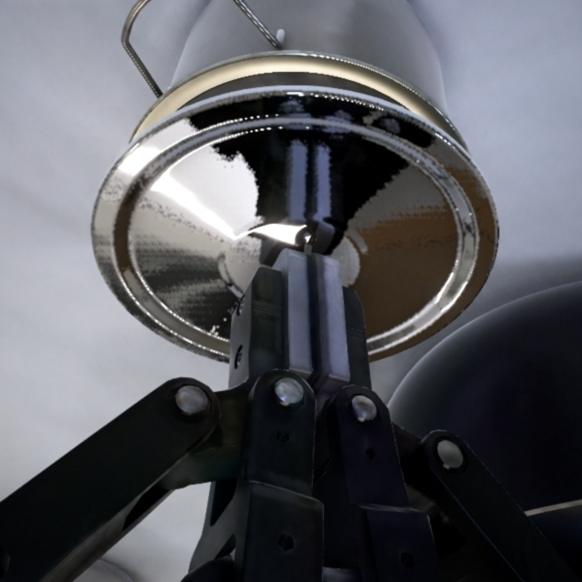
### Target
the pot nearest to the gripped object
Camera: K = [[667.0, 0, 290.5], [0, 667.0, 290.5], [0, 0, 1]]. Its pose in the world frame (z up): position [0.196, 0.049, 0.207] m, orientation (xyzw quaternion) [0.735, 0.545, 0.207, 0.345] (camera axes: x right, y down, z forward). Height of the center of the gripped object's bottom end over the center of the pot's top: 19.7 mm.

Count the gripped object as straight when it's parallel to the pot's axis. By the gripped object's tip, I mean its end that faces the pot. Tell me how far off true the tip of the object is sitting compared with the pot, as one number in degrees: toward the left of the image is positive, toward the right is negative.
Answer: 4°
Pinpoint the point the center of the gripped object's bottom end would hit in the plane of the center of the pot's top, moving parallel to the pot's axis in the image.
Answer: [299, 206]
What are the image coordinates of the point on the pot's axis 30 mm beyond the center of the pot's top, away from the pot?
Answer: [289, 299]
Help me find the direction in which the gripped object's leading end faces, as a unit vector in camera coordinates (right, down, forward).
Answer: [0.01, -0.77, 0.64]
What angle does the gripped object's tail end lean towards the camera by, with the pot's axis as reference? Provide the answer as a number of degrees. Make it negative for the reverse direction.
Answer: -3
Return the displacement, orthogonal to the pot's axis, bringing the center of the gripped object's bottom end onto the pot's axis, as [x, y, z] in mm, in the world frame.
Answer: [4.2, -2.0, 0.0]
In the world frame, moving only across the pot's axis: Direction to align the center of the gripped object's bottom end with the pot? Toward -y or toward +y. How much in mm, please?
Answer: 2 mm -y
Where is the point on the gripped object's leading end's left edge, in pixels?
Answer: [94, 246]
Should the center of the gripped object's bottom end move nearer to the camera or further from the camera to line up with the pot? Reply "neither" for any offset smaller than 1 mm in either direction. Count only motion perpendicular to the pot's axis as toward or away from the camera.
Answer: Further
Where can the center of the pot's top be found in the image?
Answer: [297, 219]
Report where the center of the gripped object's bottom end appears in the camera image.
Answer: [294, 257]
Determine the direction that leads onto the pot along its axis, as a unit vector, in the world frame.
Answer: [0.00, 0.00, -1.00]
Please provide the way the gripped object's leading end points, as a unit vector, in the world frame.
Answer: [-0.07, -0.04, -1.00]
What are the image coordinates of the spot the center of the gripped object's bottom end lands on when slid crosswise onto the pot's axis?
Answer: [292, 269]
